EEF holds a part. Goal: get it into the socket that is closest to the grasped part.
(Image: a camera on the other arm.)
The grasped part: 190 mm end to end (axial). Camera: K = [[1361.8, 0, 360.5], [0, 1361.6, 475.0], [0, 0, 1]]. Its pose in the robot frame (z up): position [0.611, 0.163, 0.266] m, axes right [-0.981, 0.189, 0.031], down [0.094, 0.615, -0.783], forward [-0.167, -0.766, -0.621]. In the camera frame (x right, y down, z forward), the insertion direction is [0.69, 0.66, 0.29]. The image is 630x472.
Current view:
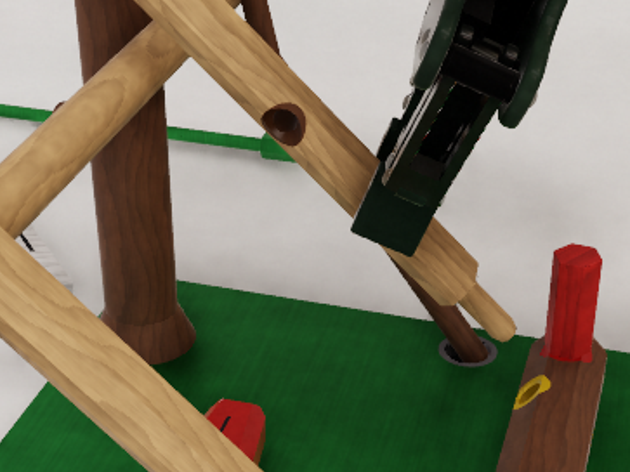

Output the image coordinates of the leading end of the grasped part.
(508, 334)

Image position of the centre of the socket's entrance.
(528, 392)

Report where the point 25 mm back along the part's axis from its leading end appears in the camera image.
(453, 278)

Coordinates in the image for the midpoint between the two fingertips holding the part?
(388, 213)

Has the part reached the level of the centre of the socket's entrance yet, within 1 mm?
no

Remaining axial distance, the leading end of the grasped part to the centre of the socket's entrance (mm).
17.5 mm

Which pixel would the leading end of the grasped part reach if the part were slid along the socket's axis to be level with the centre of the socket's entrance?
(547, 375)

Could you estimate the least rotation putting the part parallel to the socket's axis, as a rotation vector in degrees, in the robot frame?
[6, 0, -6]

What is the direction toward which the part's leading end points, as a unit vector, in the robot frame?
[-0.68, 0.17, -0.71]

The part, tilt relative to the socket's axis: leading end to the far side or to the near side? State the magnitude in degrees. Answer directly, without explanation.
8° to the far side

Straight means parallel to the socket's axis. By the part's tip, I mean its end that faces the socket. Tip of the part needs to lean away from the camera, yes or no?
No

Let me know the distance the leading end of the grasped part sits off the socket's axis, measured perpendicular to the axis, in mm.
7.5
